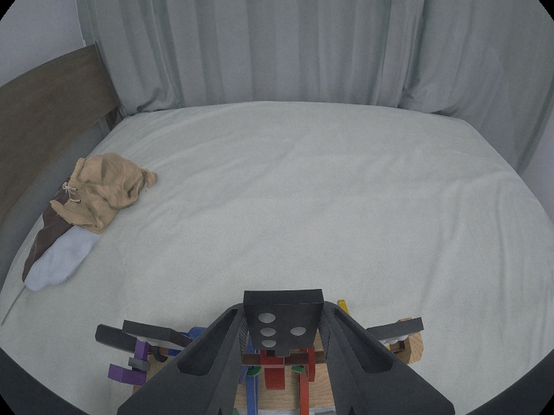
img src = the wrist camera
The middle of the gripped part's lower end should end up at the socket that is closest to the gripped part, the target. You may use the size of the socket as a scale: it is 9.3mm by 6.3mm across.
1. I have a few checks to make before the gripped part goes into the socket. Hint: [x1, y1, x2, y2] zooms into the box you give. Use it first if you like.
[230, 300, 330, 400]
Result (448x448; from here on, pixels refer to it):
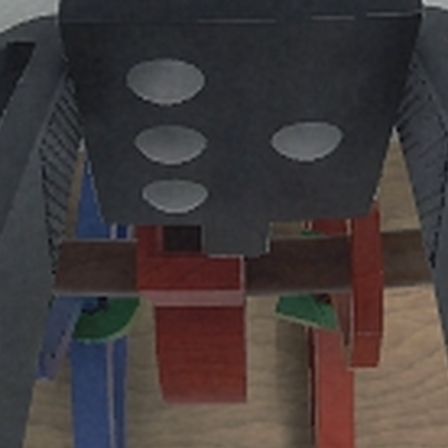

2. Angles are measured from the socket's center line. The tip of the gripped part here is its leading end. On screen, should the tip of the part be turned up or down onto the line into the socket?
up

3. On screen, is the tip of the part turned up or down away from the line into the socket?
down

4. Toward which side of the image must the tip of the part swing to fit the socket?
Right

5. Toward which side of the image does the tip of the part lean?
Left

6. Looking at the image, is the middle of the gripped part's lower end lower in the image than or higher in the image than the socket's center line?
Lower

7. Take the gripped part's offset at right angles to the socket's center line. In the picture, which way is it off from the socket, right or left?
right

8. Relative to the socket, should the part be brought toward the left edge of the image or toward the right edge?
It should be brought toward the left edge.

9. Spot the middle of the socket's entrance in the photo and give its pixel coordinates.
[188, 229]

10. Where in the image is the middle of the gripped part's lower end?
[234, 245]

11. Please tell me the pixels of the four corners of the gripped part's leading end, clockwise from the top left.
[206, 232], [261, 231], [263, 258], [206, 260]

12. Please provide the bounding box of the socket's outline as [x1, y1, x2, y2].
[151, 205, 226, 253]

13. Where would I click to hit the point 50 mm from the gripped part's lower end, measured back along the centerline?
[239, 34]

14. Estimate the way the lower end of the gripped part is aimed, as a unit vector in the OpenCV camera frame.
[0.01, 0.86, 0.51]

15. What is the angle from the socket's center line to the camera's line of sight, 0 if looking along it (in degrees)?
10°

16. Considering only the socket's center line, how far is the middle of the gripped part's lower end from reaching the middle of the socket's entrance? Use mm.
Can't tell exactly from nearly end-on: probably 4 to 20 mm. A look from the side would help.

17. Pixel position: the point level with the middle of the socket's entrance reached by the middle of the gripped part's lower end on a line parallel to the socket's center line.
[236, 256]
